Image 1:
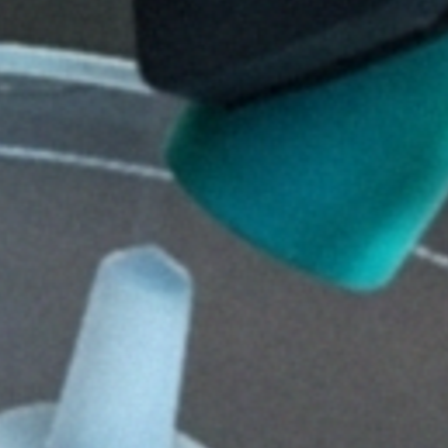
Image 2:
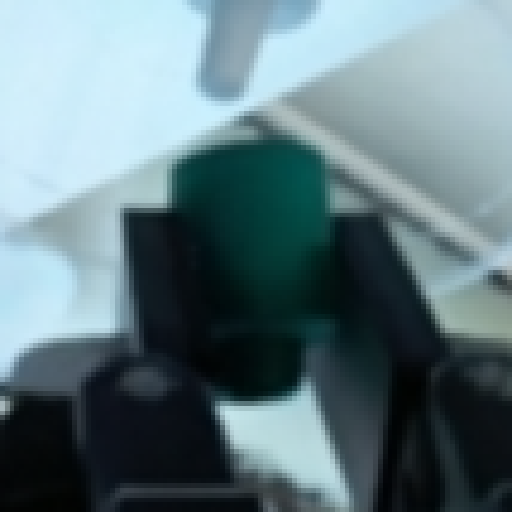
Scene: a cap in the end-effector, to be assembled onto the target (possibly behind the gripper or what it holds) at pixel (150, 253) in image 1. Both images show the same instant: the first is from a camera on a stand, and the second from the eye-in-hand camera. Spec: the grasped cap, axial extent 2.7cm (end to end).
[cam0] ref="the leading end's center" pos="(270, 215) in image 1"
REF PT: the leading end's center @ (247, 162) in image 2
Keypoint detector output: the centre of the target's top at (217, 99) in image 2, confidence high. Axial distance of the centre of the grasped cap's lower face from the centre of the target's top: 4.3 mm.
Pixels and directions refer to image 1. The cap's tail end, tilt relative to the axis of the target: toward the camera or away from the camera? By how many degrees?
away, 5°

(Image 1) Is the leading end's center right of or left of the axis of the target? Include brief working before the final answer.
Leading end at (270, 215), target at (150, 253)
Gap along the axis ≈ 4.3 mm
Pushed straight on, it lands at (256, 277)
Its miss has a component of 108.8 px right
Scale that way ≈ 15.78 px/mm
Offset = 108.8 / 15.78 = 6.9 mm
Answer: right

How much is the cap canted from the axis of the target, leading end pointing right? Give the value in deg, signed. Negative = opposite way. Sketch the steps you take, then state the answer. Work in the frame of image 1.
Leading end at (270, 215)
10 mm back along its center line: (350, 83)
If it were straight, that would be at (302, 69)
The difference has a component of 50.0 px right
At about 16.21 px/mm, that's 50.0 / 16.21 = 3.1 mm
Its tail end leans asin(3.1 / 10) = 18° that way, so its leading end points left
Answer: -18
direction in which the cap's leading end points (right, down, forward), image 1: [-0.48, 0.86, 0.17]
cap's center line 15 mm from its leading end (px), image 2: (252, 289)
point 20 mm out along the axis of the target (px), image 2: (174, 252)
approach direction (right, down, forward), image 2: [0.28, -0.84, 0.47]
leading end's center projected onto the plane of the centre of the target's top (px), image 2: (255, 131)

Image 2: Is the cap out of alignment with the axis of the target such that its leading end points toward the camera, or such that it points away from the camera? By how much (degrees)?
toward, 9°

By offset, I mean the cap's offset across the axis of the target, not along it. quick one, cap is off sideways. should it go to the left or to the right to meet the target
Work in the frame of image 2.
to the left
